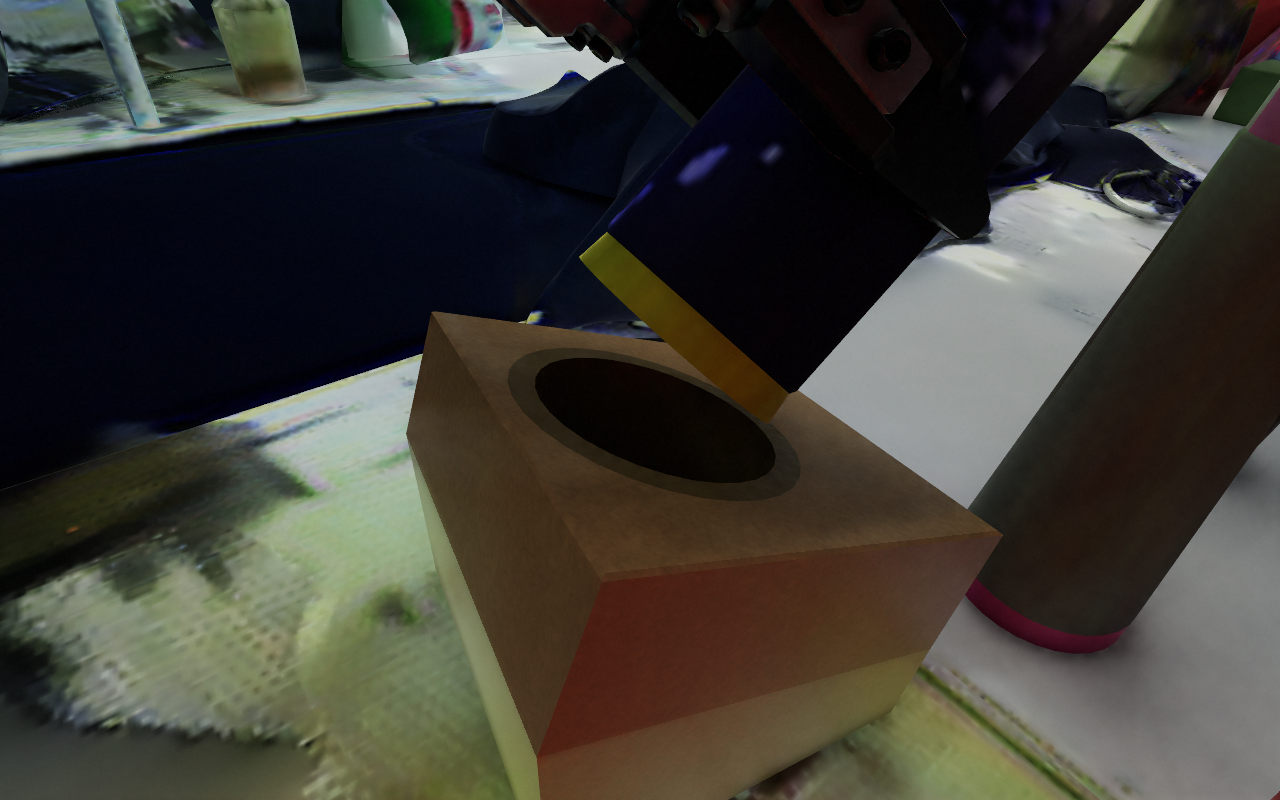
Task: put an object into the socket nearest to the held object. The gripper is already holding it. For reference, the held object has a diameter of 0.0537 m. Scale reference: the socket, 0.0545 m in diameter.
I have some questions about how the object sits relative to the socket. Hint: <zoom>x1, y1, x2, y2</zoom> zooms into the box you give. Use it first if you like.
<zoom>420, 0, 1090, 670</zoom>
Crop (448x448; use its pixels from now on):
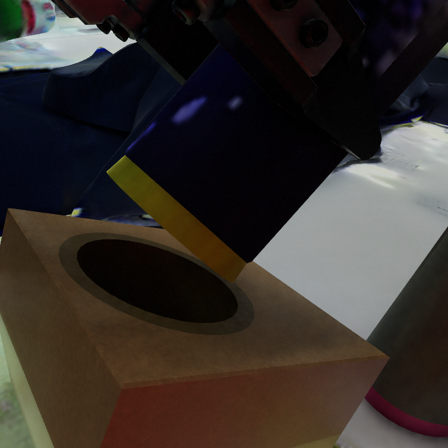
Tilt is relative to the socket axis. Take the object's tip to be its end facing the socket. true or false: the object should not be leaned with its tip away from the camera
false
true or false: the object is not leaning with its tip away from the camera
true
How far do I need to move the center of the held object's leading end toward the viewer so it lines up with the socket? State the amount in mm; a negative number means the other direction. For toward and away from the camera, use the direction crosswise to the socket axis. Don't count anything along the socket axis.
5.2
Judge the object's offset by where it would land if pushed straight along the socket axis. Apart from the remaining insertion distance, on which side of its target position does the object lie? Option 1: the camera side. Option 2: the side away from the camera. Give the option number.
2
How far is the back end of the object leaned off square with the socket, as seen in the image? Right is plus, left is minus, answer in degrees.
22°
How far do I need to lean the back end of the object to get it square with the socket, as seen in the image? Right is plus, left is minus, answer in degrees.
-22°
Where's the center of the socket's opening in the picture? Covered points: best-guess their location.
(158, 275)
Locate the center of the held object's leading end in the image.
(170, 227)
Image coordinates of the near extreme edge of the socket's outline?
(146, 311)
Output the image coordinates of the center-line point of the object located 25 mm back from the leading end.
(223, 167)
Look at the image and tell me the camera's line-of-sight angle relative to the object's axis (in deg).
87°
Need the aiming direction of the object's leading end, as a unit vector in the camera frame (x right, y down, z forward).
[-0.66, 0.74, 0.16]
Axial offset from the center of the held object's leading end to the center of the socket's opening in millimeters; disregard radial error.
15.2 mm
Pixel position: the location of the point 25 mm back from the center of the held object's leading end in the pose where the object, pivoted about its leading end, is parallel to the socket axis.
(197, 152)
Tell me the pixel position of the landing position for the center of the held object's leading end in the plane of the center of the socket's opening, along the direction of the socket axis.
(155, 268)
